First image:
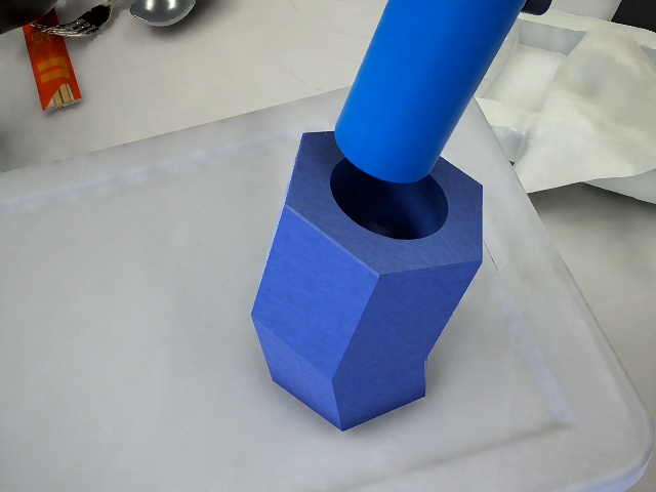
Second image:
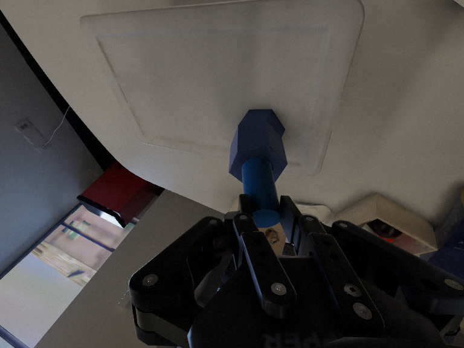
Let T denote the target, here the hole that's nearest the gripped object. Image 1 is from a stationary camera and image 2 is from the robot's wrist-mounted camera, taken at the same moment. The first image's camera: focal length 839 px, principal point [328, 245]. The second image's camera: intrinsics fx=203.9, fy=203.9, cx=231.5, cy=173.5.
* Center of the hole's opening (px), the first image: [389, 193]
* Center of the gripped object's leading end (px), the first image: [384, 145]
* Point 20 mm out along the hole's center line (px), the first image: [413, 139]
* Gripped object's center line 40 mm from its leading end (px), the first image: [442, 26]
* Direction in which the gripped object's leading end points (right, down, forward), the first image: [-0.31, 0.64, 0.70]
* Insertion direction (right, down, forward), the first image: [-0.25, 0.67, 0.70]
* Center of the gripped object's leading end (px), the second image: [256, 167]
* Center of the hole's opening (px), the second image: [257, 168]
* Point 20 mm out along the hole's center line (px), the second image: [258, 182]
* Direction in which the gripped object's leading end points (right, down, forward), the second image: [-0.02, -0.73, 0.68]
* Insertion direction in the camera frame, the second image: [0.04, -0.72, 0.70]
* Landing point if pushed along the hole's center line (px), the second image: [255, 161]
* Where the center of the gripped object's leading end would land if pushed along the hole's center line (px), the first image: [375, 168]

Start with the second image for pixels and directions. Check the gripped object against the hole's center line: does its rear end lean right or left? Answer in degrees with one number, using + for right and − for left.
3

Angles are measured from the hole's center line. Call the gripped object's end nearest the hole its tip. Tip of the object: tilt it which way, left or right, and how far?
3° to the right

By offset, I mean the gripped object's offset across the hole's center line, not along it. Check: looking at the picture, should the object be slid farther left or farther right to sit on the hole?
Farther right

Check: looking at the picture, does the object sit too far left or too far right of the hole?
Too far left

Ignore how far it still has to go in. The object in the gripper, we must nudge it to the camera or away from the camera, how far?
Away from the camera, 10 mm.

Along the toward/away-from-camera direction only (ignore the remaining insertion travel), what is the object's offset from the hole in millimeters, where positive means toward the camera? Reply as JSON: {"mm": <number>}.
{"mm": 10}

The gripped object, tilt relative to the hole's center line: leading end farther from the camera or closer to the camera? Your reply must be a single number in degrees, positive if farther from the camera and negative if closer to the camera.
-2

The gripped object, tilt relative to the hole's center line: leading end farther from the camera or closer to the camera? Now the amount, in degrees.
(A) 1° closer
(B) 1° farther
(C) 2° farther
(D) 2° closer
D
